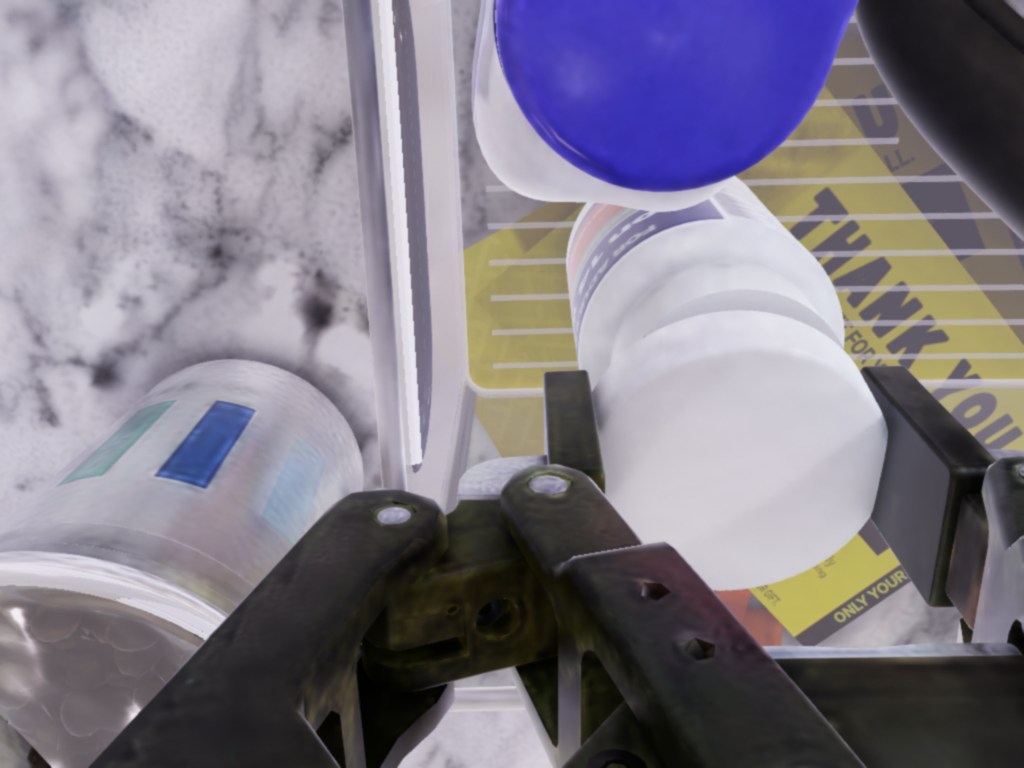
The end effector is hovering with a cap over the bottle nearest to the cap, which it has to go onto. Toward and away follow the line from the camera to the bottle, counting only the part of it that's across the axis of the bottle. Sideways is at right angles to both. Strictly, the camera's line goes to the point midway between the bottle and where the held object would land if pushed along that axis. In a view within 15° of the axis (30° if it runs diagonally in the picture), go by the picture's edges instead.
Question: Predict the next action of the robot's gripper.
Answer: Tilt the cap's rear end 3 degrees right and 7 degrees towards the camera, pivoting on its leading end. Move the cap 4.1 mm right and 2.6 mm away from the camera. Then slide it straight on.
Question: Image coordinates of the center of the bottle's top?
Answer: [735, 400]
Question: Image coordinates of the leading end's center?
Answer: [723, 438]
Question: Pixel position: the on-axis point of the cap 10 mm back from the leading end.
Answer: [734, 475]
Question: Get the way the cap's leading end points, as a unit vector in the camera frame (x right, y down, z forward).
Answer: [0.01, -0.53, 0.85]
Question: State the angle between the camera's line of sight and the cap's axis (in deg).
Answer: 36
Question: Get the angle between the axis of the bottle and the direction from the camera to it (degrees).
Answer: 27
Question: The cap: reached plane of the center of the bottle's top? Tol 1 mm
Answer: no
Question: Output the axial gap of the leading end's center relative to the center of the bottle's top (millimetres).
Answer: 16.1
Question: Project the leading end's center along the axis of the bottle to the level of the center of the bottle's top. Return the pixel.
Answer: [707, 397]
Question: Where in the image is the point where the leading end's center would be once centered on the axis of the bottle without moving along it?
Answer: [753, 442]
